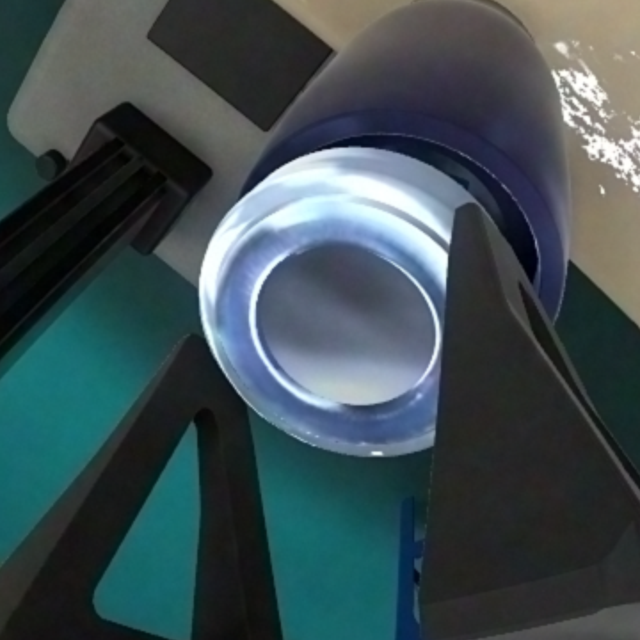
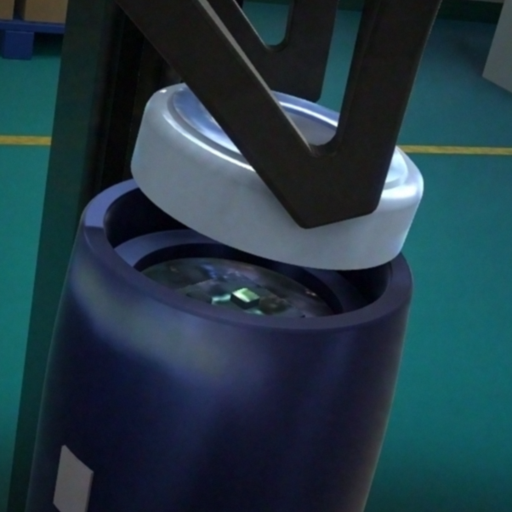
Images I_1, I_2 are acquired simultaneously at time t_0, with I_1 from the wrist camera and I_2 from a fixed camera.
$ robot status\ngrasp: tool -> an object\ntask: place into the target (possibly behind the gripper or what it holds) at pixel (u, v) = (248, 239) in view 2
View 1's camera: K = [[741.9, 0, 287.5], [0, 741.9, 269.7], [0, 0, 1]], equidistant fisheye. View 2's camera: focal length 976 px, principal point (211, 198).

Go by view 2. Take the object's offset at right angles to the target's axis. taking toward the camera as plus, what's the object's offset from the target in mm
-3.0 mm
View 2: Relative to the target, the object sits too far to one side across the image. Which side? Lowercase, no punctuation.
right
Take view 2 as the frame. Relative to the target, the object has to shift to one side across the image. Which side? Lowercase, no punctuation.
left
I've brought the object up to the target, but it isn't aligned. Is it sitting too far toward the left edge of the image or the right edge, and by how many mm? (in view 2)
The right edge, 2.0 mm
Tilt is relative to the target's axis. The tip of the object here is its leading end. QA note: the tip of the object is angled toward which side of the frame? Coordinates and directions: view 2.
Left
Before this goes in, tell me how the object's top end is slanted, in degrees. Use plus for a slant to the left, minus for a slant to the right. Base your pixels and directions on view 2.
-5°
